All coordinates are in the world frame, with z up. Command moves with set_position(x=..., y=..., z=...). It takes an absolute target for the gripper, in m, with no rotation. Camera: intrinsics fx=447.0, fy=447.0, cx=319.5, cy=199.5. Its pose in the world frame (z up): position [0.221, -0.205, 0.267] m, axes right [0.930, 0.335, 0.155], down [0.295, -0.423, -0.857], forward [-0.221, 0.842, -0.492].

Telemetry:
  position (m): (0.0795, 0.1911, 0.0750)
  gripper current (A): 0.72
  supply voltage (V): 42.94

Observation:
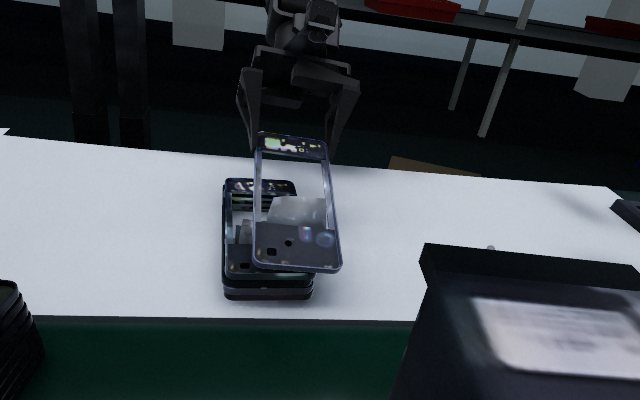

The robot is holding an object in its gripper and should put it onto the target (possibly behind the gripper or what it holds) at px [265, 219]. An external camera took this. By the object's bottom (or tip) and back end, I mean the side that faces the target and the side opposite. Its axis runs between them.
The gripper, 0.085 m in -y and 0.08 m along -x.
set_position(x=-0.0005, y=0.1061, z=0.0750)
